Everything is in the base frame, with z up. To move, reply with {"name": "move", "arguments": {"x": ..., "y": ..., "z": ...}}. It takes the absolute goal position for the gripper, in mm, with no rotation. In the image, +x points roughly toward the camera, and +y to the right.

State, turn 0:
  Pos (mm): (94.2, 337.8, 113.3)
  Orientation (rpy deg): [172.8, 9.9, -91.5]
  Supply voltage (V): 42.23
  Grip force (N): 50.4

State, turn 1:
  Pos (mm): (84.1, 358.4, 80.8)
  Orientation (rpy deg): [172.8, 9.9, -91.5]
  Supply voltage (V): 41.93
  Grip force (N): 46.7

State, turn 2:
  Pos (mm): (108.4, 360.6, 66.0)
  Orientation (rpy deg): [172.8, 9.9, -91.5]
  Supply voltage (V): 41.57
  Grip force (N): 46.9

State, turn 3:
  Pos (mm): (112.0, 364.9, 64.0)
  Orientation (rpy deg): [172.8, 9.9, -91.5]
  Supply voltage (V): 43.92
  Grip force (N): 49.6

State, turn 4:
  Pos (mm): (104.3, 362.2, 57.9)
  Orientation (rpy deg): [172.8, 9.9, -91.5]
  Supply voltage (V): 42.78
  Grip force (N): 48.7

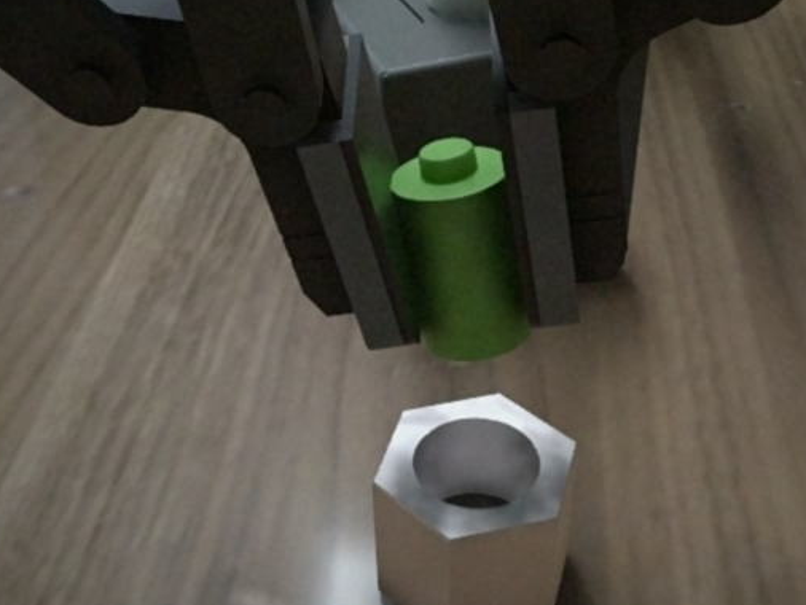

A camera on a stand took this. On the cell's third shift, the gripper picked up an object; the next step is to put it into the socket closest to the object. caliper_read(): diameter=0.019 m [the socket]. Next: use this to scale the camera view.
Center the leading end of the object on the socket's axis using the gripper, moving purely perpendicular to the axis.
{"name": "move", "arguments": {"x": 109.5, "y": 362.1, "z": 57.9}}
